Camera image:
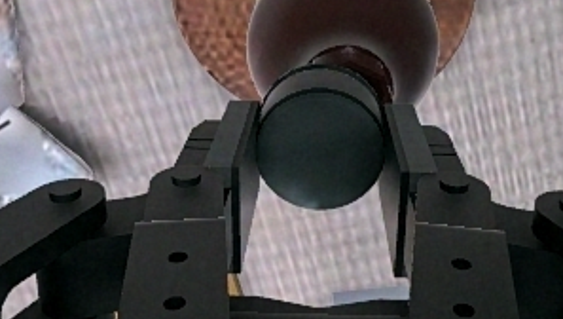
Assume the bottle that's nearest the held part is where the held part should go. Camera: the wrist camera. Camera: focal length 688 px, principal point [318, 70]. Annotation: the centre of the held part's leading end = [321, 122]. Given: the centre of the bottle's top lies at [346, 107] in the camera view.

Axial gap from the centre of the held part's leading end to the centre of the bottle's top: 4.9 mm
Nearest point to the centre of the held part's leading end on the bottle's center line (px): [347, 114]
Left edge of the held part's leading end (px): [259, 123]
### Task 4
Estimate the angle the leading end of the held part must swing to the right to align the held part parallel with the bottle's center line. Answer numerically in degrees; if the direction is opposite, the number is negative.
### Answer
0
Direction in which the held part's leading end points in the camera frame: [0.02, -0.31, 0.95]
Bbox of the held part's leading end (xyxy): [259, 62, 383, 178]
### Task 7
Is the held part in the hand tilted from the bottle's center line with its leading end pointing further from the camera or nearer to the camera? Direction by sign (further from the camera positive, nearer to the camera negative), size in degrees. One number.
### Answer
-1
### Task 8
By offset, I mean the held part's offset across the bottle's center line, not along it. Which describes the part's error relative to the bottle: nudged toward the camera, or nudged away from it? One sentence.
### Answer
It's nudged away from the camera.
